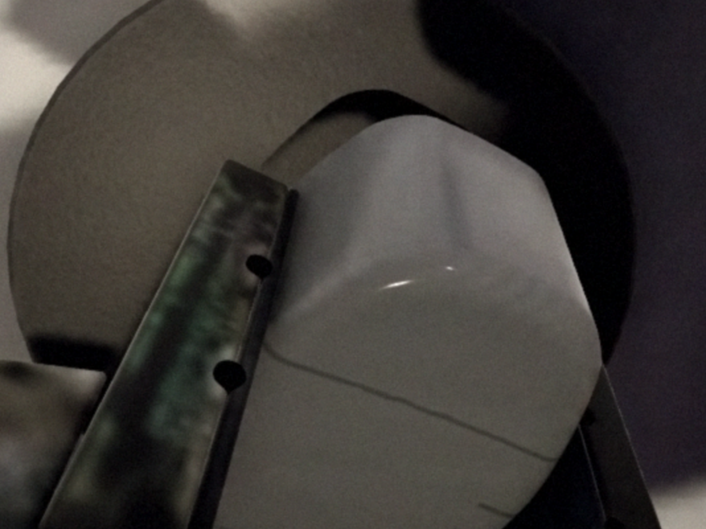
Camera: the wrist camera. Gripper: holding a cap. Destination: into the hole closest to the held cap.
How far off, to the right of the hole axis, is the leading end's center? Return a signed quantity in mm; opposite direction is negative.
3

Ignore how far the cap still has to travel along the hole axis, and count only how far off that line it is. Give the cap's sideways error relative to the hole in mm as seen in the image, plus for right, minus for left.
+3 mm

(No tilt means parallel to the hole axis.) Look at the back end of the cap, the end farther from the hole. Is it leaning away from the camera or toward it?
Away

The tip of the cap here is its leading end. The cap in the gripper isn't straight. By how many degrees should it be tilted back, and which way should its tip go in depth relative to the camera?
15°, tip away from the camera

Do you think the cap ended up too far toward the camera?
Yes

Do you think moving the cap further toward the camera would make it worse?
Yes
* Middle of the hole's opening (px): (339, 287)
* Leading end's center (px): (368, 306)
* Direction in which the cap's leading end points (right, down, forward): [-0.02, -0.55, 0.83]
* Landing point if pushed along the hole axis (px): (364, 273)
